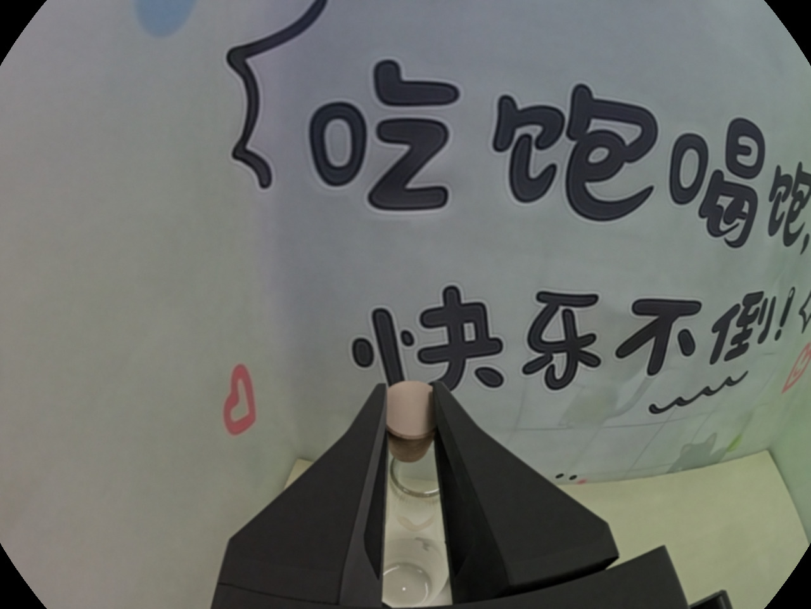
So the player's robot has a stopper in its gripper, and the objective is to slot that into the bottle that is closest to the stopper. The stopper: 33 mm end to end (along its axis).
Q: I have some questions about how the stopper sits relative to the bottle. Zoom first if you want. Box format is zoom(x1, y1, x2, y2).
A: zoom(310, 340, 490, 520)
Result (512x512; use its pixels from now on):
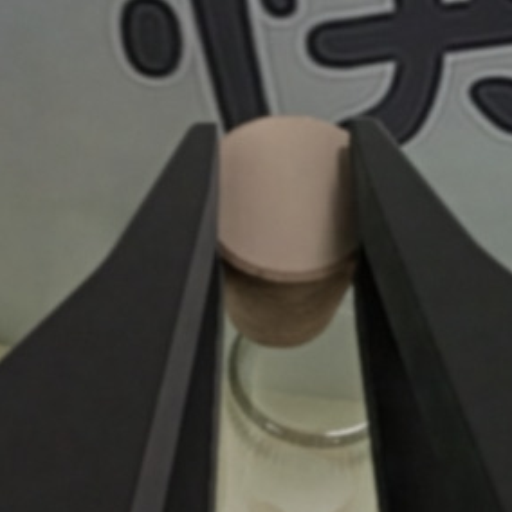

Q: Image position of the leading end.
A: (280, 298)

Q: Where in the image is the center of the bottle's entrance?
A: (321, 362)

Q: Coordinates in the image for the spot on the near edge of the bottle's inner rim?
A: (316, 427)

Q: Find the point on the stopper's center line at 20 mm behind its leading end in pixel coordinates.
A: (285, 240)

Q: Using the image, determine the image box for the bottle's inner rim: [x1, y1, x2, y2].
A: [246, 303, 395, 427]

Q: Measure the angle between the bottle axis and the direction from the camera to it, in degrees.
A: 30.8

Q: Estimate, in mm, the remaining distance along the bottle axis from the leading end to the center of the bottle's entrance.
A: 7 mm

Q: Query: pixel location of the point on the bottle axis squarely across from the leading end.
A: (324, 340)

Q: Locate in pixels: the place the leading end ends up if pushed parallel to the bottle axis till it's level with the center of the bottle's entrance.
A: (278, 322)

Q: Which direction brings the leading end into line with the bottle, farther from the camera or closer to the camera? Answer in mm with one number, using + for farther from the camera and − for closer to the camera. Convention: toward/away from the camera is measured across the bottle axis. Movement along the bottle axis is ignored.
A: -7

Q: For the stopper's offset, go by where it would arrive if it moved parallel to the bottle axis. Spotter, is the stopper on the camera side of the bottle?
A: No

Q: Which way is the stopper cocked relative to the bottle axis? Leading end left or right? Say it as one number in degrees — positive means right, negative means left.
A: -1.4

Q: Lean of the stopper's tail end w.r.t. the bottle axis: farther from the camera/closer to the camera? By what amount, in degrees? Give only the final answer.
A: 12.0° closer

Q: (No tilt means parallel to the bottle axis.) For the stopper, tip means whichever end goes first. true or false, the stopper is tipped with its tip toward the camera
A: false
